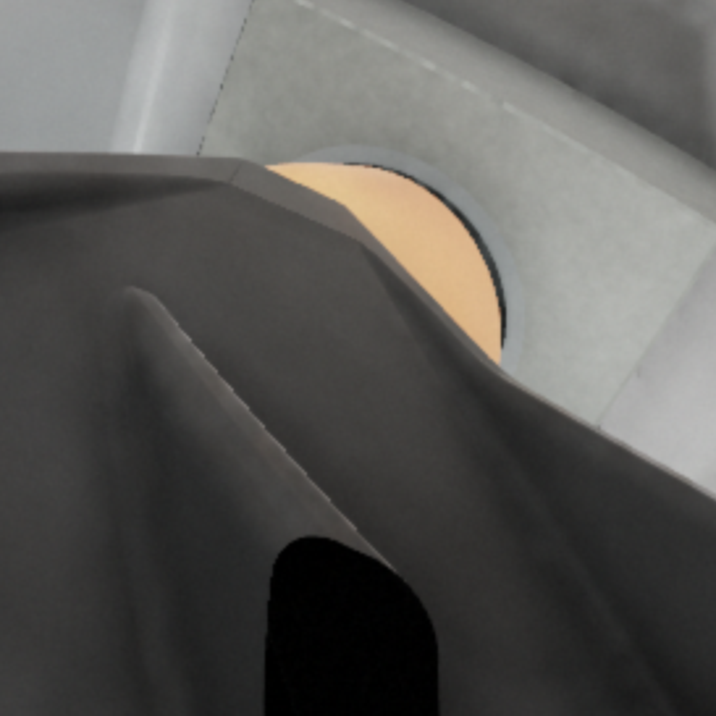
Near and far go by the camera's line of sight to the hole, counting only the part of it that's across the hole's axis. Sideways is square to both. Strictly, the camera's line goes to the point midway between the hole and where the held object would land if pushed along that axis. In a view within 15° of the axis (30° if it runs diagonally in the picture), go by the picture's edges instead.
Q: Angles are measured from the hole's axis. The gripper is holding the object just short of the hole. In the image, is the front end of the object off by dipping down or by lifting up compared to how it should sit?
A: down
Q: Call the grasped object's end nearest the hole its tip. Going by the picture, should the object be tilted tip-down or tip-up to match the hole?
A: tip-up
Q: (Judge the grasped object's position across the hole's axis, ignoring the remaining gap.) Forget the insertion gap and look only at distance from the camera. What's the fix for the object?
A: Move it away from the camera.
